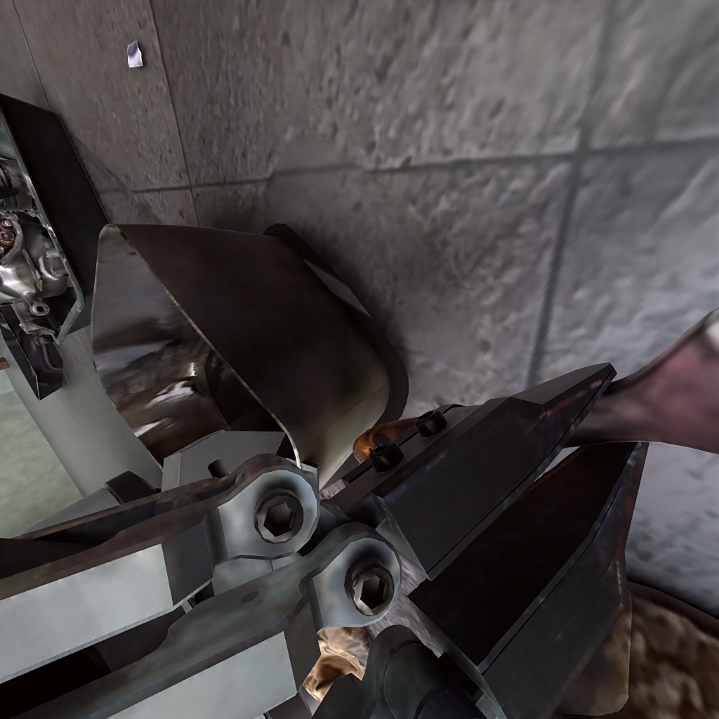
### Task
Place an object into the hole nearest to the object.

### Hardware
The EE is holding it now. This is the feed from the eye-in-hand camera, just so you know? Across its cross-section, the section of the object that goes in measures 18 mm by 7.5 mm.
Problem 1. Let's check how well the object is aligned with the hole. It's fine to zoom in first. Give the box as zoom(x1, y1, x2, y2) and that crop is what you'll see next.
zoom(180, 300, 480, 600)
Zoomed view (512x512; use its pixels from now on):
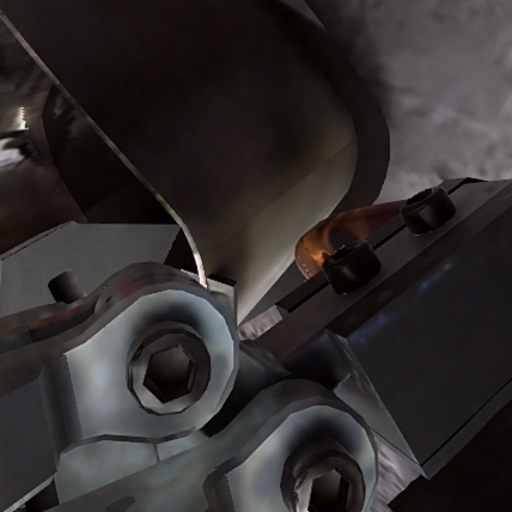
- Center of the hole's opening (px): [71, 297]
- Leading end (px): [306, 260]
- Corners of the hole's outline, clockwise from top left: [45, 283], [71, 267], [95, 311], [70, 328]
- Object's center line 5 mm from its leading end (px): [317, 258]
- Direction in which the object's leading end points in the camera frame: [-0.54, 0.30, 0.78]
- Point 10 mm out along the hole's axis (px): [79, 296]
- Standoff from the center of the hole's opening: 172.7 mm
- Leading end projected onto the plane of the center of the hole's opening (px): [64, 298]
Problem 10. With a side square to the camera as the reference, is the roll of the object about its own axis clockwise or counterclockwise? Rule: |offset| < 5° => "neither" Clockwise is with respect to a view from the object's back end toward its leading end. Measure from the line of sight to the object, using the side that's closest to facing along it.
Counterclockwise
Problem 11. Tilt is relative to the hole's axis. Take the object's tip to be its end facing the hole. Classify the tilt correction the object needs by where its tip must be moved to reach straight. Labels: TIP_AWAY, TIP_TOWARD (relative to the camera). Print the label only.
TIP_TOWARD
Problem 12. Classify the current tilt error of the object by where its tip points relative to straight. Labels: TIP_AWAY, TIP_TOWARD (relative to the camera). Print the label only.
TIP_AWAY
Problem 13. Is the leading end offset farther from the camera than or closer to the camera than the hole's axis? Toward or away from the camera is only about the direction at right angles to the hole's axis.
Closer
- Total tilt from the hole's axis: 7°
